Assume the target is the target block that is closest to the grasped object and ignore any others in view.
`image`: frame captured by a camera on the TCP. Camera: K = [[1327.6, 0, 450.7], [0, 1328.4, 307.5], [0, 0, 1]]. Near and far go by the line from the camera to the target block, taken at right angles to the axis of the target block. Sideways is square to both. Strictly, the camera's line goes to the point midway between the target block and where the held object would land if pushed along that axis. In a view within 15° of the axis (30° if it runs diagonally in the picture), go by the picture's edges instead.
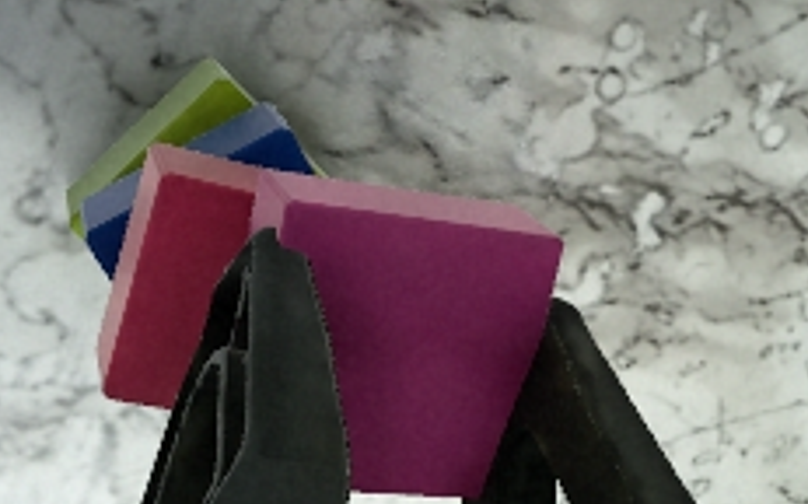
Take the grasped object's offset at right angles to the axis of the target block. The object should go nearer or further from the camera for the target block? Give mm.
Further, 1 mm.

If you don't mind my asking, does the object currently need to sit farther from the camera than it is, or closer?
farther

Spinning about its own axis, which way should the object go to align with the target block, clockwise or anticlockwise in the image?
It should go clockwise.

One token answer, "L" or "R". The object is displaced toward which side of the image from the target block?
R

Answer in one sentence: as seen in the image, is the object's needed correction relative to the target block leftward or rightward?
Its needed correction is leftward.

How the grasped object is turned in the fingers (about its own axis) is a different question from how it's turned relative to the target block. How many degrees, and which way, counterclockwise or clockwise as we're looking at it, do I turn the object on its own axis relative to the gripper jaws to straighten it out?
7 degrees clockwise

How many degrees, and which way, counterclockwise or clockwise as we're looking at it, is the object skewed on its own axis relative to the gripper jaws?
7 degrees counterclockwise

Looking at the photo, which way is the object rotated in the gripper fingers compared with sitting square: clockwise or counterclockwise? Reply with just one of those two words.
counterclockwise
